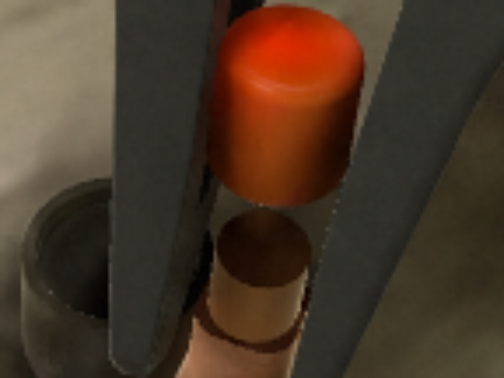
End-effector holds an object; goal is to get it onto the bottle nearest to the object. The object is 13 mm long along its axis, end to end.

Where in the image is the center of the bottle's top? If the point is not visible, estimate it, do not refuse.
(264,248)
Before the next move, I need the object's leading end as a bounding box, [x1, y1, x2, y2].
[203, 108, 347, 214]
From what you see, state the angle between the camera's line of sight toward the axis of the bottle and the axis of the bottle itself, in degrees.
36.5
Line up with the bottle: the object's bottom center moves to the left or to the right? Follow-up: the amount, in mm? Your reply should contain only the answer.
0.4 mm right
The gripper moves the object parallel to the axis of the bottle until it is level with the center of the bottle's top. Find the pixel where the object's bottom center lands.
(256,267)
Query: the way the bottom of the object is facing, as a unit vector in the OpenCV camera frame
[-0.15, 0.72, 0.68]
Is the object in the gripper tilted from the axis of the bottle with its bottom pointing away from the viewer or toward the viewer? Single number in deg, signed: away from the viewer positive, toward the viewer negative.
-3.5
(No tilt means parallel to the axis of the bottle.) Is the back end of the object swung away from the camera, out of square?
Yes
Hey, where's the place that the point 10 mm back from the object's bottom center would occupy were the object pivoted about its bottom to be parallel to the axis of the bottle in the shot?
(290,81)
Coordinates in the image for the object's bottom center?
(275,159)
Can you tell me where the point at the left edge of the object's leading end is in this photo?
(204,147)
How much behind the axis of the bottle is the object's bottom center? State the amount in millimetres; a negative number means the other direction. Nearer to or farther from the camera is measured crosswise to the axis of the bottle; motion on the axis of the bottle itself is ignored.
-2.4
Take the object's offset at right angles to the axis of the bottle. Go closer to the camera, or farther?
Farther.
